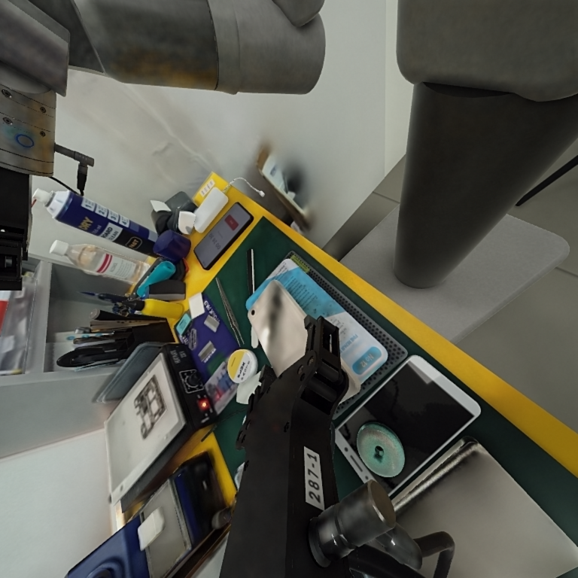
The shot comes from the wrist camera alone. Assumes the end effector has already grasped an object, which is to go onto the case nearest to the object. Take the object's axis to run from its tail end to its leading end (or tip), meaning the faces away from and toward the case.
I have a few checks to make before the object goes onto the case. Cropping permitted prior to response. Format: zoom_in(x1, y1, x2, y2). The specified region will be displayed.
zoom_in(180, 210, 500, 530)
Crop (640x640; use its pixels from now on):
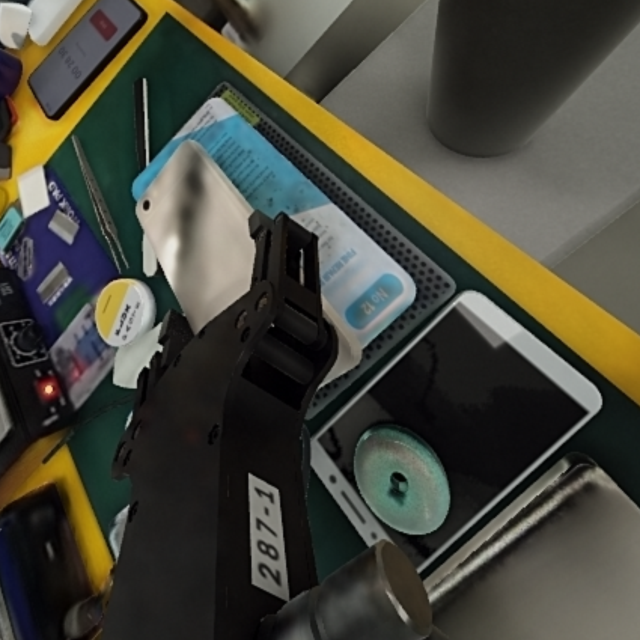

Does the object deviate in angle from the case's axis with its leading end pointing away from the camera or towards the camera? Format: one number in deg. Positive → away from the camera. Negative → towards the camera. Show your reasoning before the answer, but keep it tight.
Leading end at [223, 260]
10 mm back along its center line: [211, 260]
If it were straight, that would be at [215, 260]
The difference has a component of 4.1 px away from the camera
At about 1.71 px/mm, that's 4.1 / 1.71 = 2.4 mm
Its tail end leans asin(2.4 / 10) = 14° that way, so its leading end points towards the camera
Answer: -14

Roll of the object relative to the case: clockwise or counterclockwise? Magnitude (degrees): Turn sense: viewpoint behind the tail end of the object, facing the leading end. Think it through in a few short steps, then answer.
Across its leading end, its midline runs from [169, 174] to [313, 402]
Matched to the case, that would run from [168, 174] to [314, 402]
So it's rolled about 0°
Answer: 0 degrees

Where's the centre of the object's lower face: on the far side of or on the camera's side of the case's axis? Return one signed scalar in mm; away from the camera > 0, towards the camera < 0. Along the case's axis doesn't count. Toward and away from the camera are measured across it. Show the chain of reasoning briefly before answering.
Leading end at [223, 260], case at [243, 228]
Gap along the axis ≈ 37.1 mm
Pushed straight on, it lands at [249, 262]
Its miss has a component of 9.9 px towards the camera
Scale that way ≈ 1.45 px/mm
Offset = 9.9 / 1.45 = 6.8 mm
Answer: -6.8
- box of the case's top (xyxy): [126, 91, 428, 421]
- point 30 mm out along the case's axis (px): [223, 223]
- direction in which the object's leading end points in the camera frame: [0.64, 0.25, 0.72]
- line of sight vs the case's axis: 23 degrees
